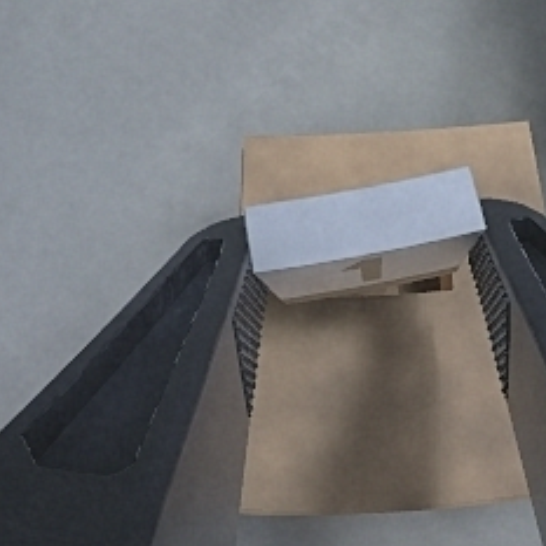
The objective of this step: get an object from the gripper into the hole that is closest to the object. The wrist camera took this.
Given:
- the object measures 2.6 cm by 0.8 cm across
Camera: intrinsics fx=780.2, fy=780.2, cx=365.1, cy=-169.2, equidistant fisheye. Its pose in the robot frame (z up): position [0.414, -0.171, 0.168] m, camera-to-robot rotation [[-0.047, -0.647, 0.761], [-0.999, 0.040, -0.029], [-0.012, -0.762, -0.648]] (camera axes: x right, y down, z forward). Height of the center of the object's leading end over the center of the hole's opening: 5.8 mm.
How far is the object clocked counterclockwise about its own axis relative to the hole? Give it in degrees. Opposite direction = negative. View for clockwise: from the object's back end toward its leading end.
8
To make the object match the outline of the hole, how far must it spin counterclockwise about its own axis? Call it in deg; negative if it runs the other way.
-8
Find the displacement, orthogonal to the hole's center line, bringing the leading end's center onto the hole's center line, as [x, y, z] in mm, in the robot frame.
[1.5, 0.4, 0.0]
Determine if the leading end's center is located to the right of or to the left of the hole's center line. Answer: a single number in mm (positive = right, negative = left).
0.4
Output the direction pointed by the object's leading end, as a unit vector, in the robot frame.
[0.16, -0.01, -0.99]
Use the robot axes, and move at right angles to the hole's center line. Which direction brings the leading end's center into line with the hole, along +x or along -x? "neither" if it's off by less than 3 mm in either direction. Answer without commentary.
neither
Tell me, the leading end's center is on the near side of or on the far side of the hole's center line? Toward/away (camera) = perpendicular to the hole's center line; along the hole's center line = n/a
Near side
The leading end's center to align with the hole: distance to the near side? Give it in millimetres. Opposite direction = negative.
-1.5
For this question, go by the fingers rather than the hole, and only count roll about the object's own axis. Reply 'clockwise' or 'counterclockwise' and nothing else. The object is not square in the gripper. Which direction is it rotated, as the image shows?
counterclockwise
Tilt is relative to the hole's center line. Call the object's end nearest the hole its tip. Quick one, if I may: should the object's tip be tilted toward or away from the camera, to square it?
Toward
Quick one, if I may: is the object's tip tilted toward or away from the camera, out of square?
Away
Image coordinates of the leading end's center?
(366, 266)
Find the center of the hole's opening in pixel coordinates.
(364, 268)
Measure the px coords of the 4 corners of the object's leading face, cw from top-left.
(278, 257), (444, 226), (455, 272), (286, 304)
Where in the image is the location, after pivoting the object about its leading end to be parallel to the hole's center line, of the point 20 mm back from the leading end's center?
(365, 221)
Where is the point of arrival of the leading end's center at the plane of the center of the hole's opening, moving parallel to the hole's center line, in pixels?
(367, 277)
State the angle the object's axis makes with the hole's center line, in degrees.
9
